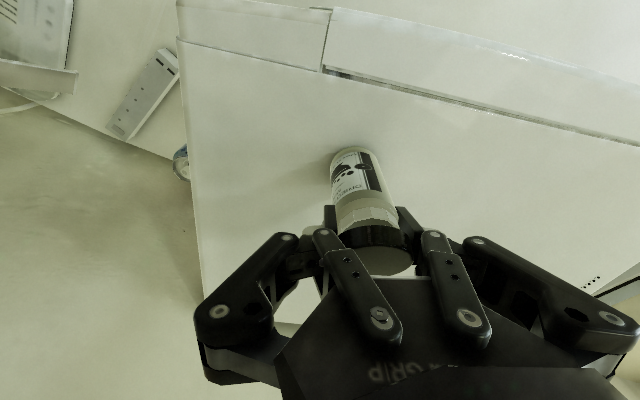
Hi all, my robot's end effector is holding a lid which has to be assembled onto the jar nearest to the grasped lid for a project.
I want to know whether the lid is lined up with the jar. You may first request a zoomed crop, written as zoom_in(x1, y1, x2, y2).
zoom_in(310, 160, 450, 300)
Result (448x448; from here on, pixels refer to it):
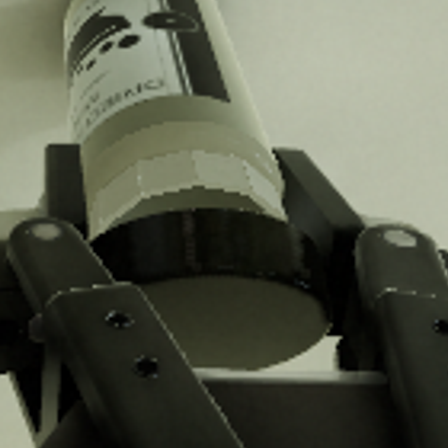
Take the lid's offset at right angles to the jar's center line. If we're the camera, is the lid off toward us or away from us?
toward us
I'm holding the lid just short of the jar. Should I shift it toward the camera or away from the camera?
I should shift it away from the camera.
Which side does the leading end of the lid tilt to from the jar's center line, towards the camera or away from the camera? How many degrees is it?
towards, 14°
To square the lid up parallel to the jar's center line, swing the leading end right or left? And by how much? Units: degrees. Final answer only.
left, 5°
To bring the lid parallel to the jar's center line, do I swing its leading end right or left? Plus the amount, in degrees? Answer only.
left, 5°
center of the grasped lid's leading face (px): x=192, y=272
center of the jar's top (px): x=189, y=257
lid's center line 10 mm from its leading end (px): x=198, y=323
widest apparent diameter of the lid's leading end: 250 px
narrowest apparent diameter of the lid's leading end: 116 px
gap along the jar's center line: 6.2 mm
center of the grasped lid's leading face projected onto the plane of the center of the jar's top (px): x=187, y=247
